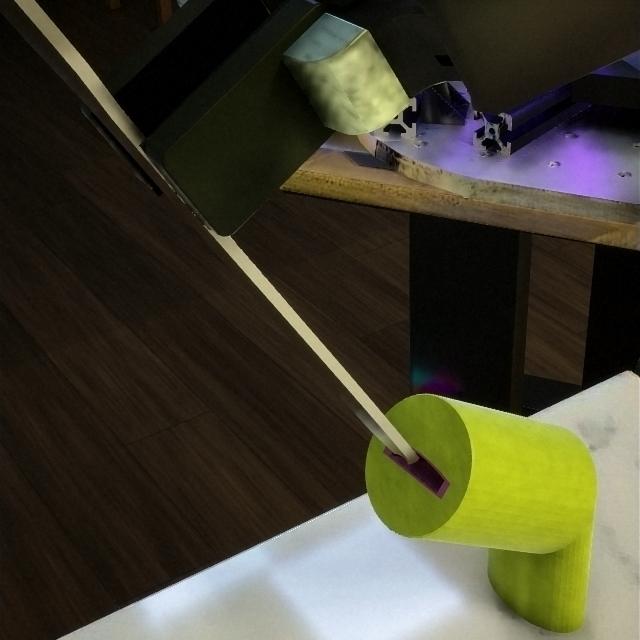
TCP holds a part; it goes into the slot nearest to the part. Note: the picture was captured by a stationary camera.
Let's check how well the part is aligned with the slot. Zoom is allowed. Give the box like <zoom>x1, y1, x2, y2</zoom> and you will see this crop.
<zoom>170, 220, 540, 590</zoom>
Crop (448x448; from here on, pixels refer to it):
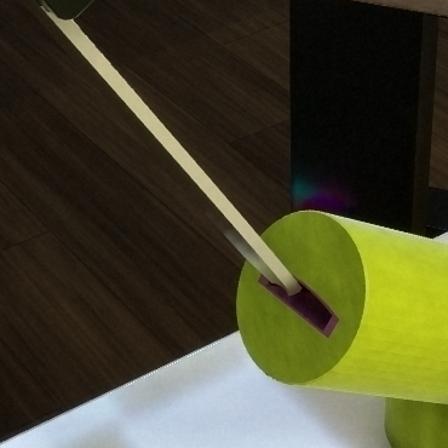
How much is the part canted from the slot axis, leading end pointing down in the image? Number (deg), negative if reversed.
23
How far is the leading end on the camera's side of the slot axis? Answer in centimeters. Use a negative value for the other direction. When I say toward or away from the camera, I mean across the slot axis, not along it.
0.0
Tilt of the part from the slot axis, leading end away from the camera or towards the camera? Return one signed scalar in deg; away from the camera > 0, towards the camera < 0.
11
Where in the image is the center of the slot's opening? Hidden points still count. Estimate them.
(298, 296)
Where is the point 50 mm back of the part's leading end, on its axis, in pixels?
(163, 142)
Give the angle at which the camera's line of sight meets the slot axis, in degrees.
42 deg
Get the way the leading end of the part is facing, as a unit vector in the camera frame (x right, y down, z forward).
[0.46, 0.56, 0.69]
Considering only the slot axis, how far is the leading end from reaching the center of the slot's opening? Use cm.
0.4 cm
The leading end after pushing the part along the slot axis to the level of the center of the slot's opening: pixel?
(301, 288)
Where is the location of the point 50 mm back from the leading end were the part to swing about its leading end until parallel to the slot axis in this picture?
(88, 247)
